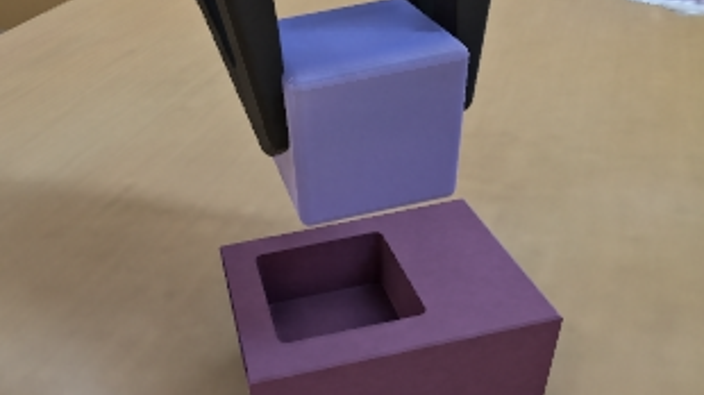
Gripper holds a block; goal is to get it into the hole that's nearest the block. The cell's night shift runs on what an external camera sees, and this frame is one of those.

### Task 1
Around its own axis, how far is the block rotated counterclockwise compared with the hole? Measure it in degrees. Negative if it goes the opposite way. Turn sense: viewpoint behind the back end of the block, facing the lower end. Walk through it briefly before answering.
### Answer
Across its lower end, its midline runs from [284, 190] to [426, 161]
Matched to the hole, that would run from [284, 189] to [427, 161]
So it's rolled about 1° counterclockwise
Answer: 1

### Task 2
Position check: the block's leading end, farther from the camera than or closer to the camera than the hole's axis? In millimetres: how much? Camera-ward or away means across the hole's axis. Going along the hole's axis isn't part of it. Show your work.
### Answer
Lower end at [356, 175], hole at [334, 282]
Gap along the axis ≈ 27.2 mm
Pushed straight in, it lands at [359, 287]
Its miss has a component of 6.7 px closer to the camera
Scale that way ≈ 2.71 px/mm
Offset = 6.7 / 2.71 = 2.5 mm
Answer: Closer, 2.5 mm
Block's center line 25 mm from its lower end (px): [352, 39]
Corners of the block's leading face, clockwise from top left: [269, 155], [400, 129], [458, 199], [302, 232]
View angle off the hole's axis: 53°
